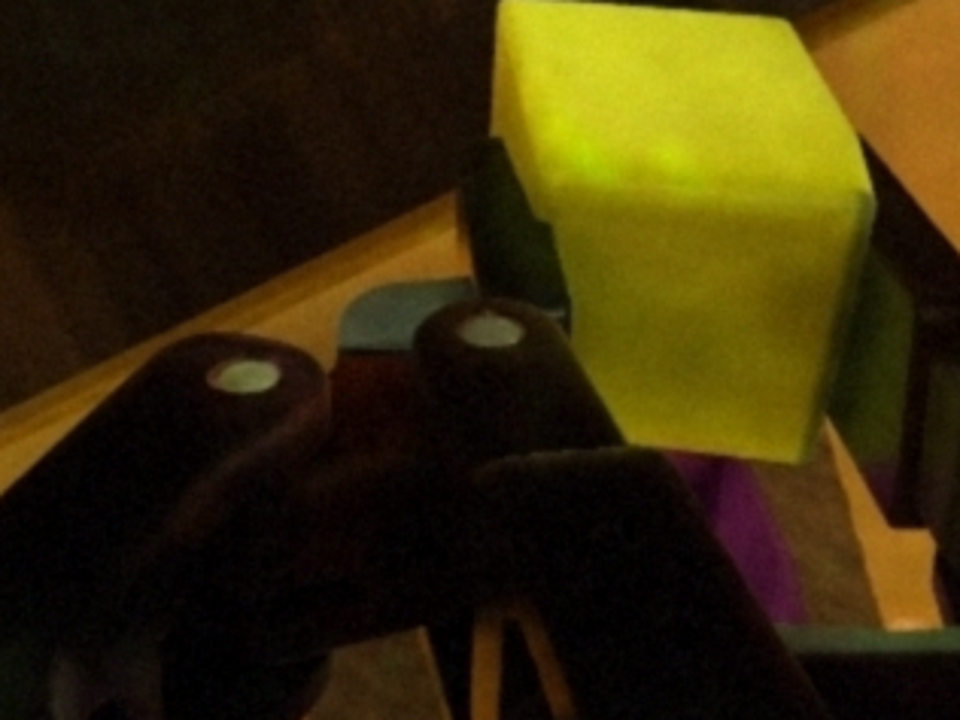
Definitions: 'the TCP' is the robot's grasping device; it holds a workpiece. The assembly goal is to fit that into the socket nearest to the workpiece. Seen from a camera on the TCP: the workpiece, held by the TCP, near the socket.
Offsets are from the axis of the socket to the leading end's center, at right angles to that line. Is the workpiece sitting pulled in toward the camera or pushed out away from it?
Pulled in toward the camera, 1.8 mm.
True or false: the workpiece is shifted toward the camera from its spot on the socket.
True
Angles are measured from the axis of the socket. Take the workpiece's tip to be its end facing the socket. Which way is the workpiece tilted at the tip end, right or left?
Left
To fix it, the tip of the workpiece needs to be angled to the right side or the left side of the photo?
It needs to be angled to the right side.
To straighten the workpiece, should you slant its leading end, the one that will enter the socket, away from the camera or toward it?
toward
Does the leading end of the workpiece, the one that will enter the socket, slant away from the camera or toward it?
away
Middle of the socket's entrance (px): (622, 518)
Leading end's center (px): (635, 349)
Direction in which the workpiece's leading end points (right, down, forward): [0.01, 0.82, 0.58]
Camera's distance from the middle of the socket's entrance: 19.2 cm
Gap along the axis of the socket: 2.53 cm
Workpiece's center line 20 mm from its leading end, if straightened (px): (648, 187)
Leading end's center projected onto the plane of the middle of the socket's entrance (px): (621, 530)
